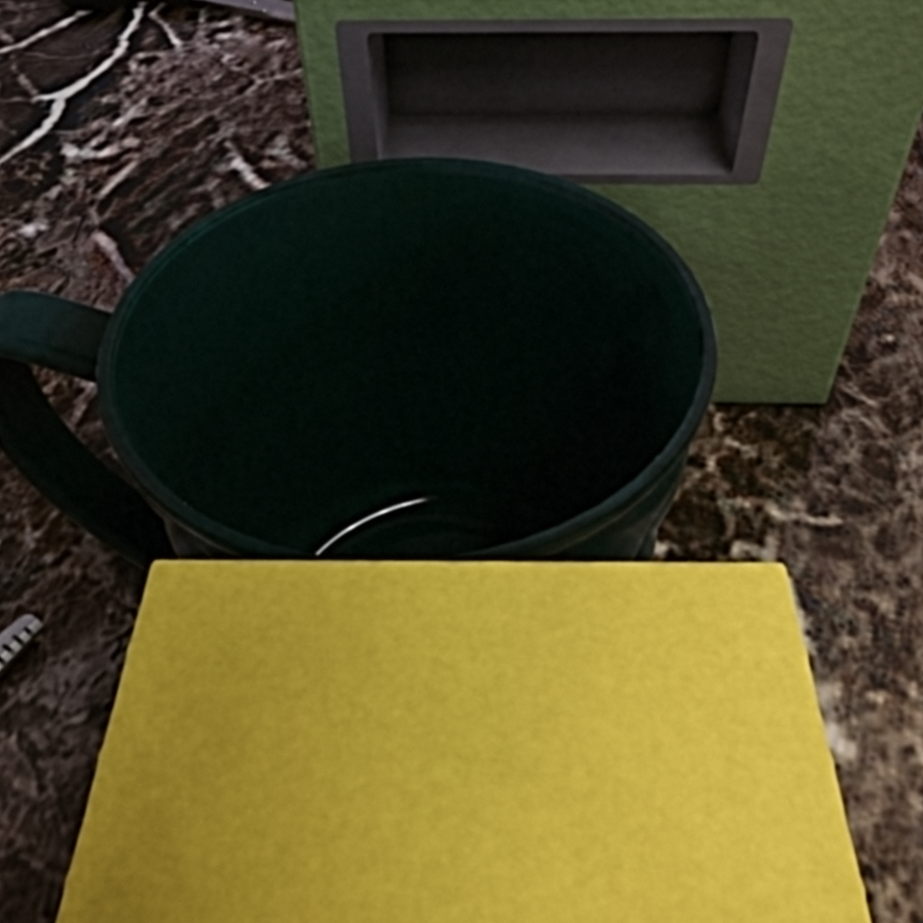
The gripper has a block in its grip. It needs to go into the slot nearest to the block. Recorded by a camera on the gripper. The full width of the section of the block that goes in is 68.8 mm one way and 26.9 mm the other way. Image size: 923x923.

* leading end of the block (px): (467, 625)
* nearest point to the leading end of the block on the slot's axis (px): (577, 629)
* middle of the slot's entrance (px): (557, 107)
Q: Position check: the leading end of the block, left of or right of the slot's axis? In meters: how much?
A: left, 0.0129 m
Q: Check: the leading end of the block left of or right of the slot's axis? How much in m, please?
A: left, 0.0129 m
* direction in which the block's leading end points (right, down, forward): [0.01, -0.74, 0.67]
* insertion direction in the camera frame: [0.04, -0.74, 0.67]
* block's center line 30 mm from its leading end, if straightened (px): (455, 884)
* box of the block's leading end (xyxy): [148, 553, 788, 686]
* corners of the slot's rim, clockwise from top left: (366, 32), (760, 31), (732, 174), (379, 173)
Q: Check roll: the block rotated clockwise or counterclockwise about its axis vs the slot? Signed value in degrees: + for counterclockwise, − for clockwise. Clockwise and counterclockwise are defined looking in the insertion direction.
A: -1
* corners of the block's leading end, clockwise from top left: (148, 553), (788, 557), (740, 686), (197, 681)
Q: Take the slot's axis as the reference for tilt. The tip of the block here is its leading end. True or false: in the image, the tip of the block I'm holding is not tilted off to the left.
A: False
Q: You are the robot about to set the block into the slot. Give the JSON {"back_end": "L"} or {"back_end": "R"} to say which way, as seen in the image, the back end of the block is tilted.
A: {"back_end": "R"}
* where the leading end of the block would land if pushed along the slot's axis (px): (491, 105)
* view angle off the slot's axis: 29 degrees
